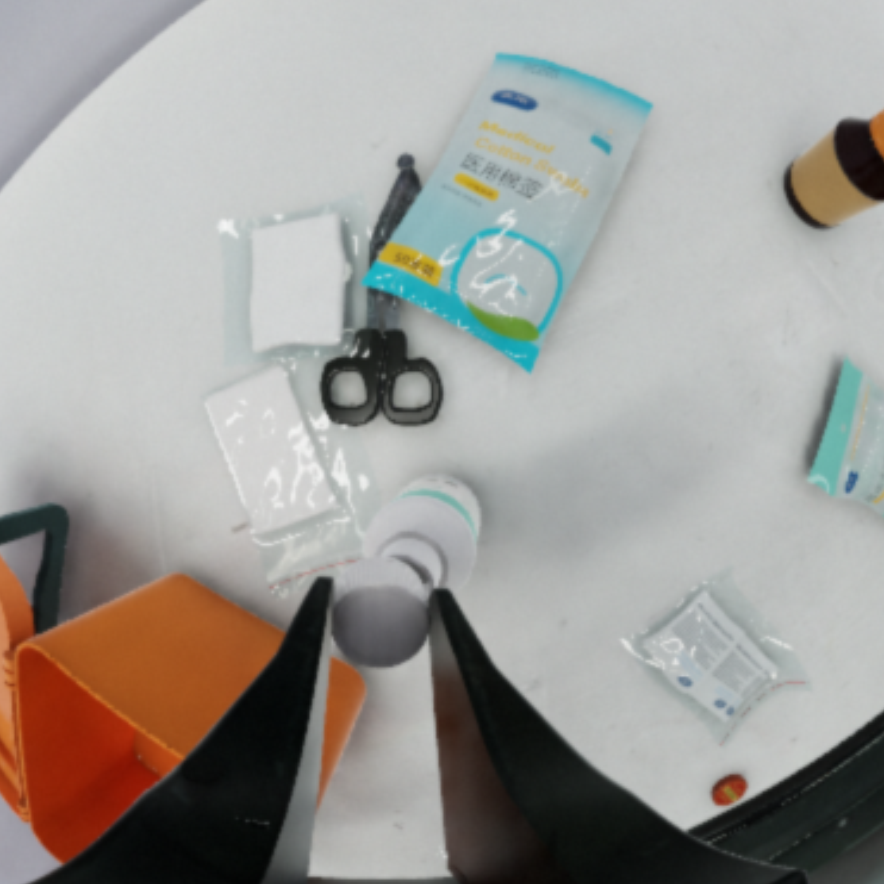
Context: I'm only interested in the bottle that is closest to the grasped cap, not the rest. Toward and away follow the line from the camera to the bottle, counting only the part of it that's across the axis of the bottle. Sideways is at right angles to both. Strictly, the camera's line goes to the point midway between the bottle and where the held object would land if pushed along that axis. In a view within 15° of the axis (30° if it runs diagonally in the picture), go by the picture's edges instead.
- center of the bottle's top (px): (400, 586)
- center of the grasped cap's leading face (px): (378, 598)
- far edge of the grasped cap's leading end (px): (359, 634)
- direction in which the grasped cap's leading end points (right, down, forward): [-0.07, -0.07, 1.00]
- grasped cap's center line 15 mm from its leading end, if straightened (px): (366, 618)
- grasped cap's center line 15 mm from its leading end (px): (380, 619)
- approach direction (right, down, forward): [0.18, -0.07, 0.98]
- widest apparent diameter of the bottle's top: 68 px
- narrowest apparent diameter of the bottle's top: 61 px
